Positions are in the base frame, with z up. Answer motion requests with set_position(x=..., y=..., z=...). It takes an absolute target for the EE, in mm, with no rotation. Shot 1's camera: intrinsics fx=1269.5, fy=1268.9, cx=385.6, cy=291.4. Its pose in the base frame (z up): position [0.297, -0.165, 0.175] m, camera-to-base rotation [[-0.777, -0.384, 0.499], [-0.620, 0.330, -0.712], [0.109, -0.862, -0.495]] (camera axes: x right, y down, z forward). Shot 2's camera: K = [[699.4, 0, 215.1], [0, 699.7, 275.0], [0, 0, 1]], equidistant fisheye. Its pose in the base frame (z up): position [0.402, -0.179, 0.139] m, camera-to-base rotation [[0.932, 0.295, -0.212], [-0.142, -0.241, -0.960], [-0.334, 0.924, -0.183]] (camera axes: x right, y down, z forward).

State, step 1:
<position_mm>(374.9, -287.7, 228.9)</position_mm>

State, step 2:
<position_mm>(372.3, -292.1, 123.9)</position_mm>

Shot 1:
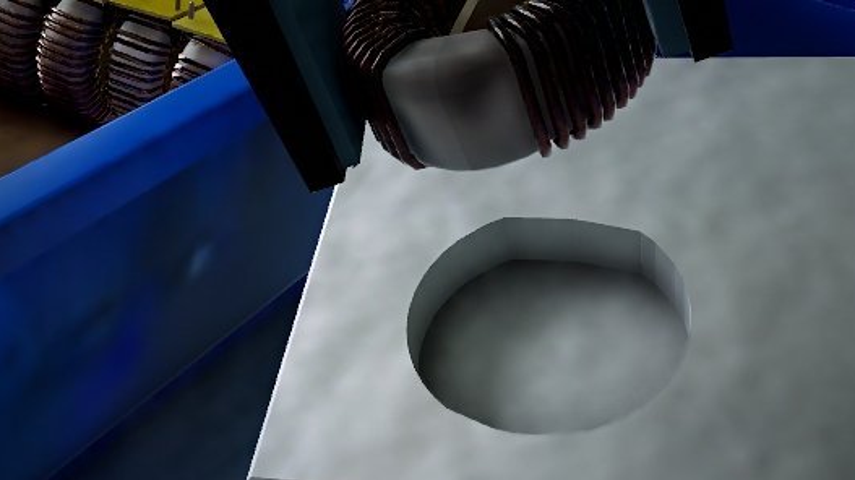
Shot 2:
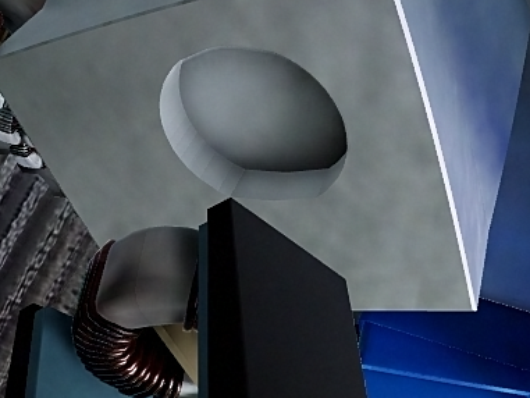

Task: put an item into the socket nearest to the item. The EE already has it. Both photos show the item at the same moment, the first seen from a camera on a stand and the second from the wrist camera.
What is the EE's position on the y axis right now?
-292.1
